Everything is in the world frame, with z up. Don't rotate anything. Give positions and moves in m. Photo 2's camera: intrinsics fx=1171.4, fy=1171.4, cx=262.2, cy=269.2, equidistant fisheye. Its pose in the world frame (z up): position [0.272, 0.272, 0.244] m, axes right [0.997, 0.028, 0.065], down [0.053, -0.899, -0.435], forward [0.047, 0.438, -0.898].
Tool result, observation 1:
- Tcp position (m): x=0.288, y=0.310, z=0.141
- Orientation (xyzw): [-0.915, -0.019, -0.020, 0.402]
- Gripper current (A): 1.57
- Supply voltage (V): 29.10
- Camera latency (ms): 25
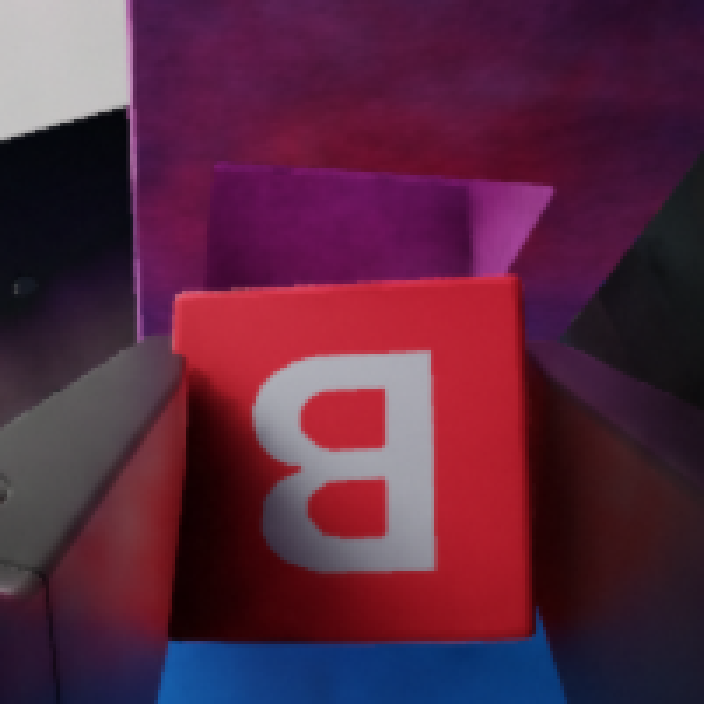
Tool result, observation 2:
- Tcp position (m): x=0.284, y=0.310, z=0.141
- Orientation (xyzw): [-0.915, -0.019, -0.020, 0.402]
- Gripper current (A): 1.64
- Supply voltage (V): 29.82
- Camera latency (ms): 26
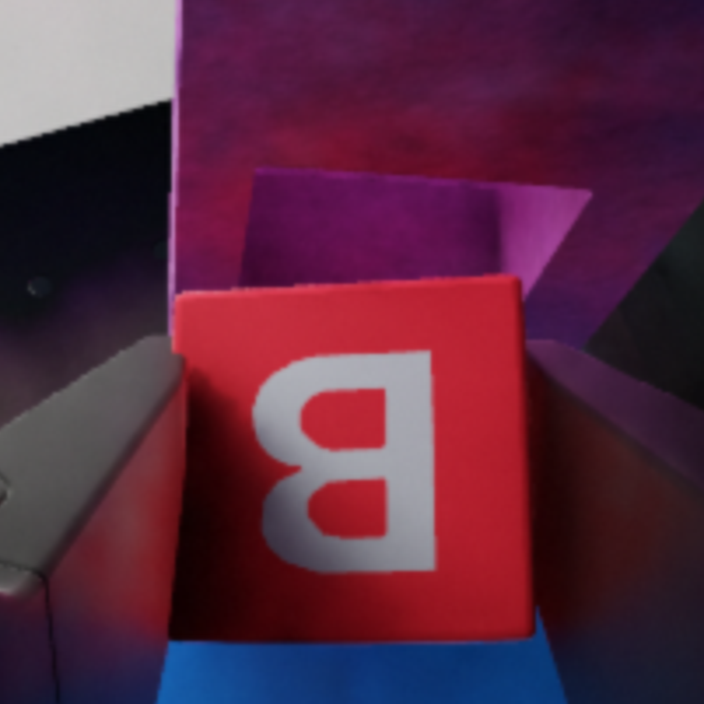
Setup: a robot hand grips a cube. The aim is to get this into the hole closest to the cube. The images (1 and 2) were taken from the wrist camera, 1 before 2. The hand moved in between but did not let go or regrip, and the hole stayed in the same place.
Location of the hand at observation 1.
x=0.288, y=0.310, z=0.141
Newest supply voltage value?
29.82 V
